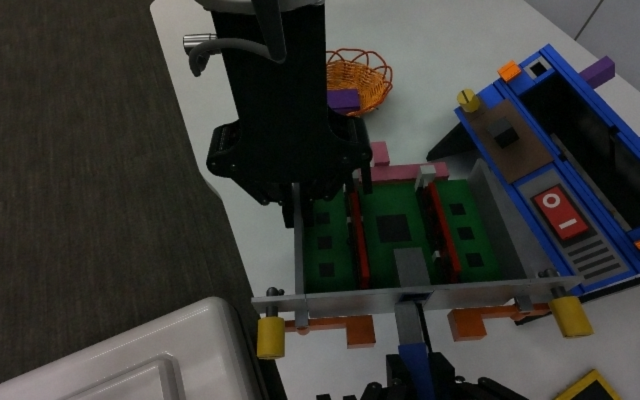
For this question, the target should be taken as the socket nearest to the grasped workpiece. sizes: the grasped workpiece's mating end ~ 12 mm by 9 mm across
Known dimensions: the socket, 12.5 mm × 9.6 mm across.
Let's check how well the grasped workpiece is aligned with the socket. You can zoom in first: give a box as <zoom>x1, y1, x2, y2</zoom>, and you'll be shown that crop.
<zoom>330, 270, 460, 400</zoom>
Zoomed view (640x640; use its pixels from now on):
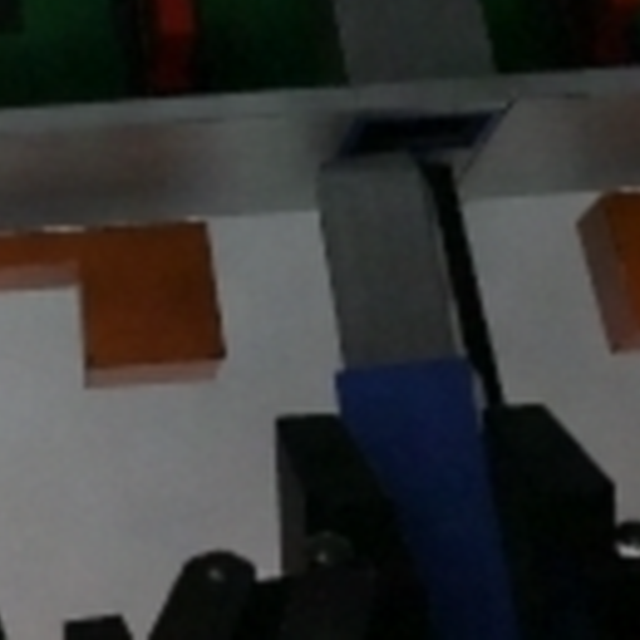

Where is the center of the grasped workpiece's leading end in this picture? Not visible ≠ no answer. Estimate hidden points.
(369,163)

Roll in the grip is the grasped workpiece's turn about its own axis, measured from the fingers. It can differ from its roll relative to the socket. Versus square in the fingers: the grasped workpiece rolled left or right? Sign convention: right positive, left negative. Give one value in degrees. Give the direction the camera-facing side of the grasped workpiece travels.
-20

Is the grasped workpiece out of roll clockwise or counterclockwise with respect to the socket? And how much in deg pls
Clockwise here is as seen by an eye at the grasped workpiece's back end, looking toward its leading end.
20° counterclockwise

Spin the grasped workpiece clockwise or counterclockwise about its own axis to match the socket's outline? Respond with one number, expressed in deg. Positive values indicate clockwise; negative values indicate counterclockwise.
+20

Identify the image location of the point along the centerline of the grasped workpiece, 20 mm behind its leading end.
(402,345)

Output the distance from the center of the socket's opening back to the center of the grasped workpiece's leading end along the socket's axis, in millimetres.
2.6

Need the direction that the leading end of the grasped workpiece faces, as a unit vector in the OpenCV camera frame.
[-0.04, -0.82, 0.58]

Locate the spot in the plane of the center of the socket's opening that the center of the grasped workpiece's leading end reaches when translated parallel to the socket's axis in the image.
(364,141)

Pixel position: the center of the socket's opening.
(420,134)

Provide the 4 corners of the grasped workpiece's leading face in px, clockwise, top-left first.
(315,161), (411,145), (422,166), (329,180)

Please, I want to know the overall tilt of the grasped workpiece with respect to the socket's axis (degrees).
1
